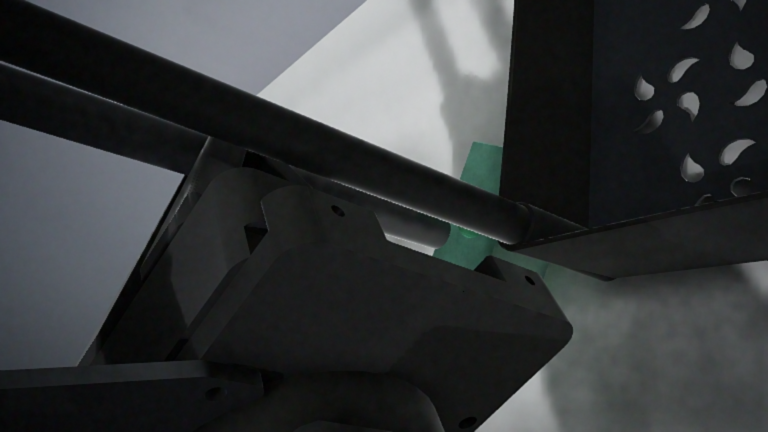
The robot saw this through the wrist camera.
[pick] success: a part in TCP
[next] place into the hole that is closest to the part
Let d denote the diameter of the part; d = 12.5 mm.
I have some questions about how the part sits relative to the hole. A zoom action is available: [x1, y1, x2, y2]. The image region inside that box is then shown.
[300, 170, 490, 360]
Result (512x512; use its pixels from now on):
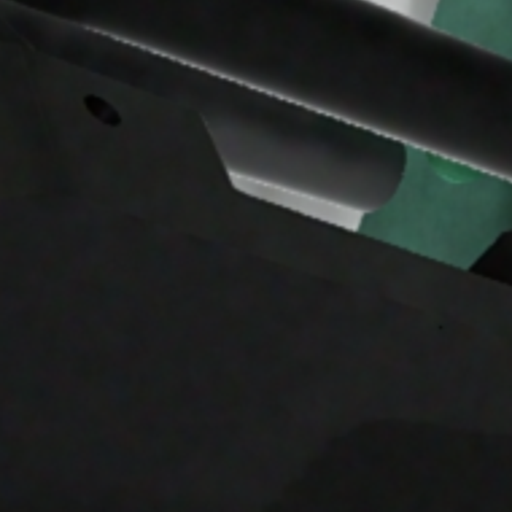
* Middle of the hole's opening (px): (471, 118)
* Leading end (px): (374, 167)
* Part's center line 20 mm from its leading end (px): (264, 132)
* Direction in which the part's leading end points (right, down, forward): [0.74, 0.24, 0.63]
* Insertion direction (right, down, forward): [0.77, 0.26, 0.58]
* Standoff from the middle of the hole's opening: 13 mm
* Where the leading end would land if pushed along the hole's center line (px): (446, 192)
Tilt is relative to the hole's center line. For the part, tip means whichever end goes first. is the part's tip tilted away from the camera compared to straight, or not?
yes
